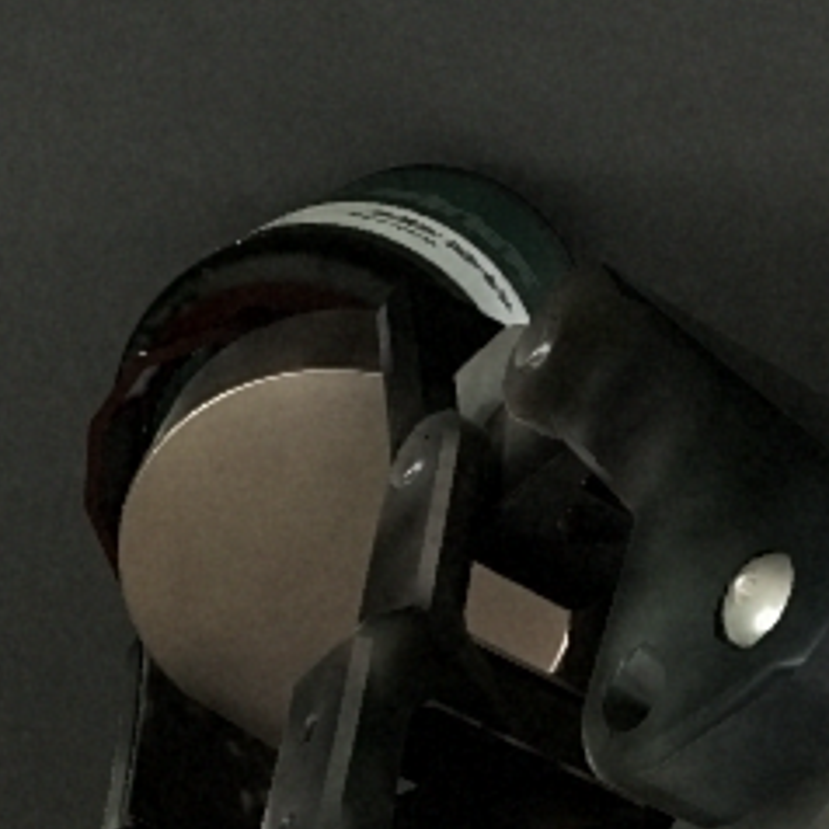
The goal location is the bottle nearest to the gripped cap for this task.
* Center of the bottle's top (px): [241, 499]
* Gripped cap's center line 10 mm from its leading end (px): [352, 547]
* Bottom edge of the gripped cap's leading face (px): [365, 687]
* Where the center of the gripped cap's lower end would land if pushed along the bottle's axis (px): [387, 479]
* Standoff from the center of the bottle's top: 12.3 mm
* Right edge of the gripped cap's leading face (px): [579, 514]
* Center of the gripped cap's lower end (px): [362, 508]

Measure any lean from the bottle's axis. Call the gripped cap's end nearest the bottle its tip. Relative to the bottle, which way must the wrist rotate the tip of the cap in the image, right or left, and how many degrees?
Right, 8.8 degrees
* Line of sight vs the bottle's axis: 27.6 degrees

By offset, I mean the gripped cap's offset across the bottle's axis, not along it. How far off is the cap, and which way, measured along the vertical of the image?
5.0 mm toward the top

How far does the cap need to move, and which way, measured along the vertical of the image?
5.0 mm toward the bottom

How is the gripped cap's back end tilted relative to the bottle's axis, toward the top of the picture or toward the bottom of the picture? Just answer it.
Down

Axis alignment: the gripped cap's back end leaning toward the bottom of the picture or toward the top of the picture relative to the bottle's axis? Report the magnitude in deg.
8.7 degrees down
